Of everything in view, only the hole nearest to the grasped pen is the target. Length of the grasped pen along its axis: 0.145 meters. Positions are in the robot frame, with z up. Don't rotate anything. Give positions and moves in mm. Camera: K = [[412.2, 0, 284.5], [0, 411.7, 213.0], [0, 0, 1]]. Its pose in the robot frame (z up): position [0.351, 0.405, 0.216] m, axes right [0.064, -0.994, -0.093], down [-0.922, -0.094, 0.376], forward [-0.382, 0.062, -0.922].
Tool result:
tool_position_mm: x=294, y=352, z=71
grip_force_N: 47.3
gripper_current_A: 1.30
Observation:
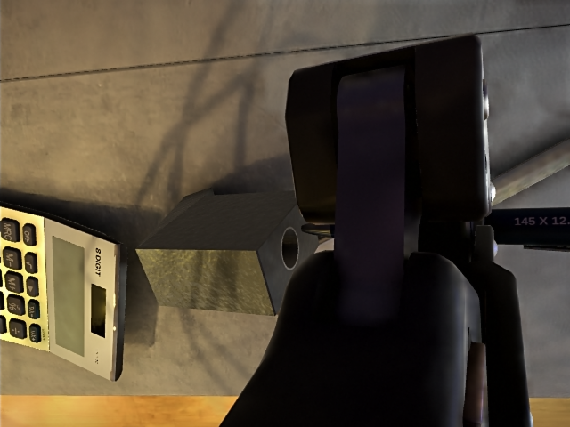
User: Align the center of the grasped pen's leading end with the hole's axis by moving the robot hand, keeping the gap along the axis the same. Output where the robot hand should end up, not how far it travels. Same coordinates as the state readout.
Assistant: x=287, y=352, z=77
